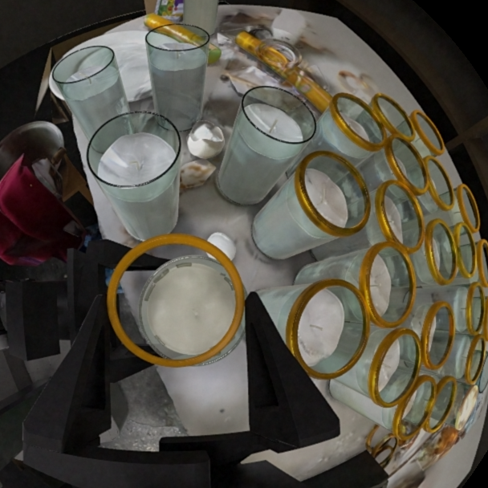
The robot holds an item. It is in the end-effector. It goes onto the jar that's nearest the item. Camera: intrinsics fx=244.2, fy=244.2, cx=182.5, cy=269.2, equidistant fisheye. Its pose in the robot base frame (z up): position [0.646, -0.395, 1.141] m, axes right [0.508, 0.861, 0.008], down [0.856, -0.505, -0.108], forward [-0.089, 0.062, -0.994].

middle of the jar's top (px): (195, 311)
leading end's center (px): (175, 301)
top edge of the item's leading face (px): (176, 233)
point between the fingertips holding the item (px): (175, 298)
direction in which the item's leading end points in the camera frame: [-0.03, -0.12, 0.99]
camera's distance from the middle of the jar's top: 14.9 cm
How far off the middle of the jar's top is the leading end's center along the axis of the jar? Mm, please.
Hard to tell from nearly end-on: roughly 2 to 17 mm. A side view would settle it.
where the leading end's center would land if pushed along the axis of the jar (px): (176, 301)
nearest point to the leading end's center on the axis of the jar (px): (196, 313)
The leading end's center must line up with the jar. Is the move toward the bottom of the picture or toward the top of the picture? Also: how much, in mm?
6.3 mm down
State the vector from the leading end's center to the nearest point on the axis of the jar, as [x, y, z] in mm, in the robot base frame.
[11.2, 6.6, 0.0]
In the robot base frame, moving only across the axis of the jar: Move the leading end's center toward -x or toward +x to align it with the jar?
+x
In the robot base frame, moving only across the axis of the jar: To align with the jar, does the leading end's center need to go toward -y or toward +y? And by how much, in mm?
6.6 mm +y
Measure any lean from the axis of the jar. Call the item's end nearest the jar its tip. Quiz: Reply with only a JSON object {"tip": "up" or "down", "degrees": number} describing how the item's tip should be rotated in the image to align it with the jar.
{"tip": "down", "degrees": 13}
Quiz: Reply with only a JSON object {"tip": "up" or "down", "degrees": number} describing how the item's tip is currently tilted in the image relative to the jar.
{"tip": "up", "degrees": 13}
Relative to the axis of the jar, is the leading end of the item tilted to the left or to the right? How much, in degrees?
1° left
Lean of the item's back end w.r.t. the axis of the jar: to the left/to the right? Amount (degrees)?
1° right
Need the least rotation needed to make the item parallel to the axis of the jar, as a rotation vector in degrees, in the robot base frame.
[-5, -12, 0]
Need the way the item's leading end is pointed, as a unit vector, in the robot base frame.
[-0.21, 0.09, -0.97]
